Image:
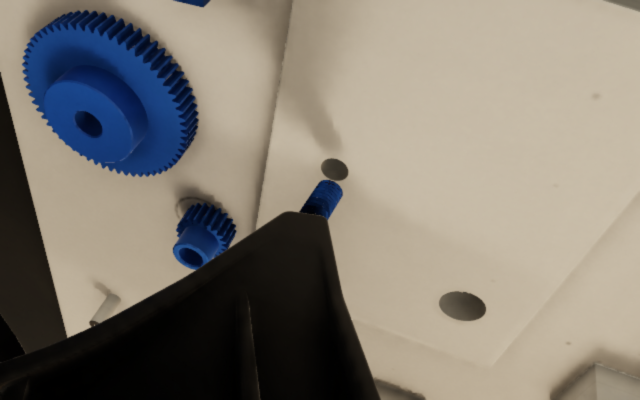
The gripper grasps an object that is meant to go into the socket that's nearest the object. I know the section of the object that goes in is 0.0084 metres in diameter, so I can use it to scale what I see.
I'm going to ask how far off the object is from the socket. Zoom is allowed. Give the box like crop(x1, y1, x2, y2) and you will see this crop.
crop(290, 140, 390, 240)
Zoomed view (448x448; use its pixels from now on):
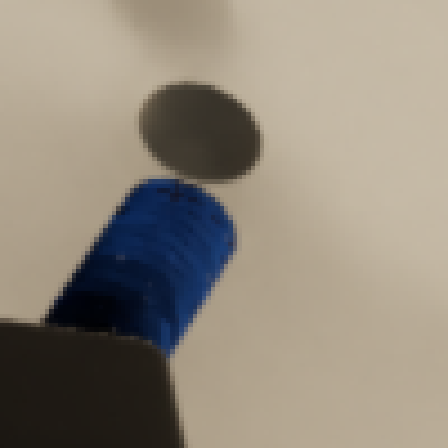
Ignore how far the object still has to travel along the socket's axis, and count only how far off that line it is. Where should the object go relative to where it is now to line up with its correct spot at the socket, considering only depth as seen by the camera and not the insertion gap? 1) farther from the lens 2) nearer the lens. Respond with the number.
1
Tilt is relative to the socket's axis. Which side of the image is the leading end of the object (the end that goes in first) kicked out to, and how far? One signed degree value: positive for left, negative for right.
-7°
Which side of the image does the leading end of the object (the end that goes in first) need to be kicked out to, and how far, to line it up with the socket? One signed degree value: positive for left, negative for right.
7°
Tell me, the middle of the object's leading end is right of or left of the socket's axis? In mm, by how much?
Right, 1 mm
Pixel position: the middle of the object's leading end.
(179, 224)
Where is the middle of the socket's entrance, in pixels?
(199, 134)
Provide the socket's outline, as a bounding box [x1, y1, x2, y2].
[140, 84, 259, 182]
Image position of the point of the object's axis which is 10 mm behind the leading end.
(122, 314)
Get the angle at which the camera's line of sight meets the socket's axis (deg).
42°
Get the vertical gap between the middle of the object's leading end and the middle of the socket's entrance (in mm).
12 mm
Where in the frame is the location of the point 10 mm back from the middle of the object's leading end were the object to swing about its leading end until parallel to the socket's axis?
(138, 323)
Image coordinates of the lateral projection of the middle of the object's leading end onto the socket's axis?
(153, 241)
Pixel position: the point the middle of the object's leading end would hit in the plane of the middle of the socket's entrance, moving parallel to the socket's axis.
(225, 117)
